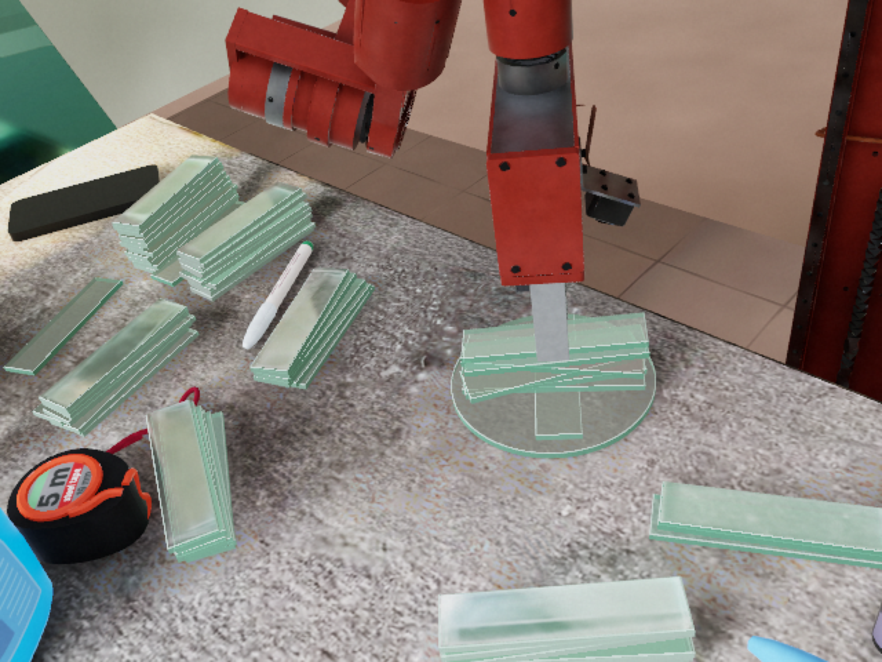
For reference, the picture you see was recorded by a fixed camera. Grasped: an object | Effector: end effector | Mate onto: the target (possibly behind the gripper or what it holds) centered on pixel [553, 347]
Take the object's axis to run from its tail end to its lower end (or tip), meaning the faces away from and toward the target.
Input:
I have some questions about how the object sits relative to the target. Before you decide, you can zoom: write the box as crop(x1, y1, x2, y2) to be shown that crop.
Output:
crop(360, 210, 710, 560)
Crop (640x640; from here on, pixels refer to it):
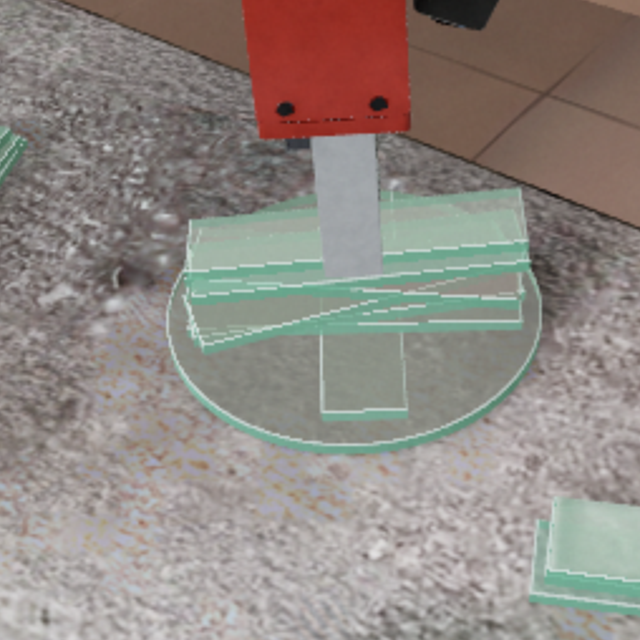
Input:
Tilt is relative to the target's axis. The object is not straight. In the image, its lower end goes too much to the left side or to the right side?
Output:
right
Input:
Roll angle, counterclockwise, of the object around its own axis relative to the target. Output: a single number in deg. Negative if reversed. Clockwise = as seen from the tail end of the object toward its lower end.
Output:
-6
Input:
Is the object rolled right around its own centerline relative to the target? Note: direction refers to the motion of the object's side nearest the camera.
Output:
No
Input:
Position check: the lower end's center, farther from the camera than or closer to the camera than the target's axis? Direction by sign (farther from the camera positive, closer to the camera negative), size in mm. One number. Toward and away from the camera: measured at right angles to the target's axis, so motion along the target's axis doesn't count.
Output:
0
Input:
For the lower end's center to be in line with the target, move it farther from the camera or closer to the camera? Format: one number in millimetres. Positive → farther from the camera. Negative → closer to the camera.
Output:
0
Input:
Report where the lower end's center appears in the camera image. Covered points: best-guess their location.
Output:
[353, 239]
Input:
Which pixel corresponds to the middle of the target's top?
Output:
[354, 251]
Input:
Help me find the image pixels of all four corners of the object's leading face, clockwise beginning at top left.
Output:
[192, 228], [520, 196], [528, 250], [186, 281]
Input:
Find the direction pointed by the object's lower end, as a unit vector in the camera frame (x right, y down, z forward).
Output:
[0.20, 0.76, 0.62]
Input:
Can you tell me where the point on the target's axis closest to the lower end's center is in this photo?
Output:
[353, 238]
